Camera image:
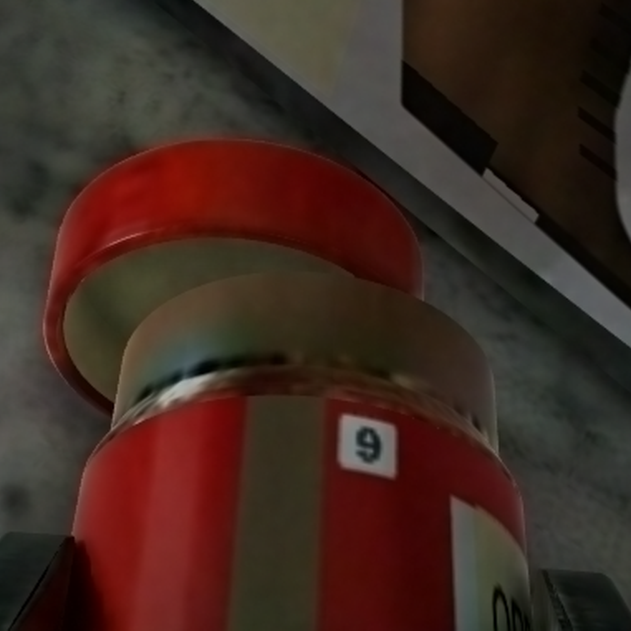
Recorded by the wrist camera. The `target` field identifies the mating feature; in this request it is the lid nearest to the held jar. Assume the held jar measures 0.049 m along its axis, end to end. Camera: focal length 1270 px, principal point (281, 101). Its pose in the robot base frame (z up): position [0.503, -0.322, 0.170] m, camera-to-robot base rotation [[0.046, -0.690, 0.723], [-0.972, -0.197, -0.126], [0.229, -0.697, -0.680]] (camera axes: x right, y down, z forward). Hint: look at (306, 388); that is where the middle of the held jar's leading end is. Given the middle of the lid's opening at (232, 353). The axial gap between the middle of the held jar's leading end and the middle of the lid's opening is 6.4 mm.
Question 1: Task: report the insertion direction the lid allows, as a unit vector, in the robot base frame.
[1.00, 0.00, 0.00]
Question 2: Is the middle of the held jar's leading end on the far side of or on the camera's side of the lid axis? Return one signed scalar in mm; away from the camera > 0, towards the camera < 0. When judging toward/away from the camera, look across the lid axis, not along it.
-3.5
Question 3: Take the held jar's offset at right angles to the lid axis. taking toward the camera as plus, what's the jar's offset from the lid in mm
+3.5 mm
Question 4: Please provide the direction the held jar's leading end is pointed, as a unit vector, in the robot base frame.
[1.00, -0.01, 0.01]
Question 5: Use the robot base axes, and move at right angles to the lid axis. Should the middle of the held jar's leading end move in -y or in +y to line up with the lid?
+y
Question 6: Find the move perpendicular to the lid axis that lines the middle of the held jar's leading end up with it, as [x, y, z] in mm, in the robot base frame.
[0.0, 7.7, -5.1]
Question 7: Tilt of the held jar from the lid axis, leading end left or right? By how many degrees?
right, 1°
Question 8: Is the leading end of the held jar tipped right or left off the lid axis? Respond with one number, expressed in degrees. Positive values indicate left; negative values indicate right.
-1
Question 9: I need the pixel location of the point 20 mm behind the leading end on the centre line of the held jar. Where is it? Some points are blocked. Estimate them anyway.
(297, 563)
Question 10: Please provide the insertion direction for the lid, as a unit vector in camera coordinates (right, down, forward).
[0.05, -0.69, 0.72]
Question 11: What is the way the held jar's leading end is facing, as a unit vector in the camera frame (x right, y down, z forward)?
[0.06, -0.69, 0.72]
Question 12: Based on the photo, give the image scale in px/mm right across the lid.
8.7
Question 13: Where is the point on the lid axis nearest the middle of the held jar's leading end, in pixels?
(228, 401)
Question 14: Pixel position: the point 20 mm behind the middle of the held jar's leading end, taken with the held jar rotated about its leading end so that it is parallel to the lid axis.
(300, 562)
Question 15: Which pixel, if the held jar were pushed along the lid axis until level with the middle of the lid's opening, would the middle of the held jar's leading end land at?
(308, 339)
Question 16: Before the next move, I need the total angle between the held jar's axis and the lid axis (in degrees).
1°
